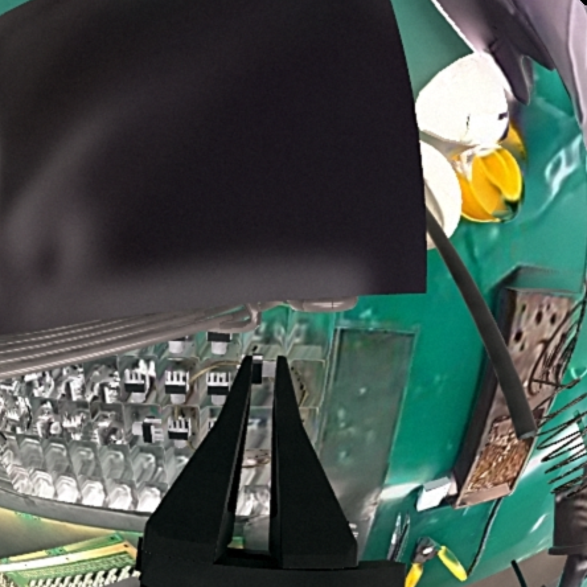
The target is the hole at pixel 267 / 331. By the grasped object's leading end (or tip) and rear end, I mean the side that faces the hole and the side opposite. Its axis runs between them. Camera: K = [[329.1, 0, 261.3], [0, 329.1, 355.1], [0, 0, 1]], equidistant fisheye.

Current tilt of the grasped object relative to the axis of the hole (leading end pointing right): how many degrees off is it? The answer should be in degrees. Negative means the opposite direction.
+6.5
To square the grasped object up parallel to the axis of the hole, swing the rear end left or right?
Right
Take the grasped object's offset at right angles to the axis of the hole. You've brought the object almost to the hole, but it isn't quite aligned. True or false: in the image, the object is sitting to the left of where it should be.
True
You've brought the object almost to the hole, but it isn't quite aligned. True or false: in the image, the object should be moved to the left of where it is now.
False
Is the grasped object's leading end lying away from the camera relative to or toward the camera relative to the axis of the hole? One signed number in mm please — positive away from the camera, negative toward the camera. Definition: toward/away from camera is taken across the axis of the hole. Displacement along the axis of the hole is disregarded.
+12
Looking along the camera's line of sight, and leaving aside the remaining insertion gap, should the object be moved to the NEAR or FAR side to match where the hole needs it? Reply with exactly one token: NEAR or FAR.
NEAR
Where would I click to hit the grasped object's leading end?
[257, 363]
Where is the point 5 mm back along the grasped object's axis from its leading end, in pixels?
[256, 368]
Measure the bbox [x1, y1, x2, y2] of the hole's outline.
[244, 303, 290, 357]
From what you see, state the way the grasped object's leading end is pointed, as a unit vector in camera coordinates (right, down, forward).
[0.03, -0.41, 0.91]
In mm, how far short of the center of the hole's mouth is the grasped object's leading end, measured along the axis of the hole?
4 mm
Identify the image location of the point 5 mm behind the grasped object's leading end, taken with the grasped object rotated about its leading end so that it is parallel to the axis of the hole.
[258, 367]
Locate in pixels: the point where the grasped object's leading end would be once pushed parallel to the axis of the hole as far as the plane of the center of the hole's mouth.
[256, 360]
